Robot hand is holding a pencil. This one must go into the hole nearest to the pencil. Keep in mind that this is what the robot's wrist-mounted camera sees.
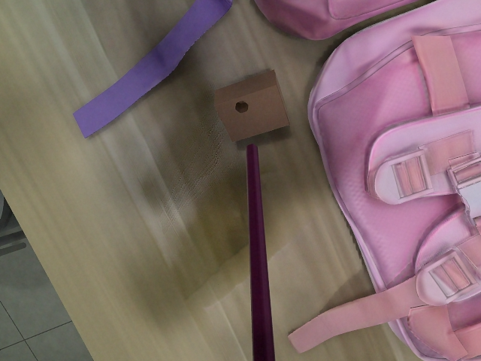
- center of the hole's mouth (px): (241, 107)
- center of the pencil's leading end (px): (251, 148)
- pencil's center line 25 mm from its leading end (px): (253, 172)
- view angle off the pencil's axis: 35 degrees
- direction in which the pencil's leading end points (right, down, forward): [-0.01, -0.65, 0.76]
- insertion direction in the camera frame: [-0.01, -0.70, 0.71]
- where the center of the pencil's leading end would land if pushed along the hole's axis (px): (249, 110)
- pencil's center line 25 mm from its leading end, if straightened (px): (253, 174)
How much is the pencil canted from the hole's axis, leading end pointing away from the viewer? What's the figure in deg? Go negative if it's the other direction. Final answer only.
+4
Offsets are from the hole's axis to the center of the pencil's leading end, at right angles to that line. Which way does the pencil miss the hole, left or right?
right
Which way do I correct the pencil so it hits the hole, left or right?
left
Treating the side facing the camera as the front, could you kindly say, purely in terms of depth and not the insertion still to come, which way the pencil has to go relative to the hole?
Toward the front
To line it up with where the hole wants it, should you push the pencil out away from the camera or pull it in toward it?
Pull in
